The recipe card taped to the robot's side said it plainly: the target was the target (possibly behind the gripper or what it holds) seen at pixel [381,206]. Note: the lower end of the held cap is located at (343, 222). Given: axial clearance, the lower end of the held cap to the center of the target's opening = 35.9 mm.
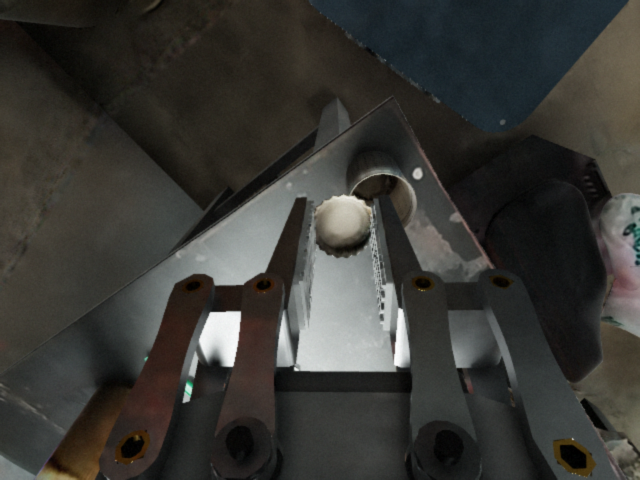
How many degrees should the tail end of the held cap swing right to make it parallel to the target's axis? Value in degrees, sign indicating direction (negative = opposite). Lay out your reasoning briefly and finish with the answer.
Leading end at (343, 222)
10 mm back along its center line: (342, 231)
If it were straight, that would be at (343, 232)
The difference has a component of 0.3 px left
At about 2.4 px/mm, that's 0.3 / 2.4 = 0.1 mm
Its tail end leans asin(0.1 / 10) = 1° that way, so its leading end points right
Final answer: 1
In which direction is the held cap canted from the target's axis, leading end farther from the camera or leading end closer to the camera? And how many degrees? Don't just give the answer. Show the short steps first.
Leading end at (343, 222)
10 mm back along its center line: (342, 231)
If it were straight, that would be at (343, 232)
The difference has a component of 1.6 px closer to the camera
At about 2.16 px/mm, that's 1.6 / 2.16 = 0.7 mm
Its tail end leans asin(0.7 / 10) = 4° that way, so its leading end points farther from the camera
Final answer: Farther, 4°
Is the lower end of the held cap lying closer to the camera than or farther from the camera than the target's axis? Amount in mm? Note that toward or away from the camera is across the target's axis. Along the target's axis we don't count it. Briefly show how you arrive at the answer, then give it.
Leading end at (343, 222), target at (381, 206)
Gap along the axis ≈ 35.9 mm
Pushed straight in, it lands at (341, 194)
Its miss has a component of 19.5 px closer to the camera
Scale that way ≈ 1.75 px/mm
Offset = 19.5 / 1.75 = 11.1 mm
Final answer: Closer, 11.1 mm
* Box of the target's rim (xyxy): [347, 173, 416, 236]
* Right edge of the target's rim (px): (415, 199)
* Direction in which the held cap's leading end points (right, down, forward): [0.06, -0.40, 0.92]
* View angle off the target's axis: 23°
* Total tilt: 4°
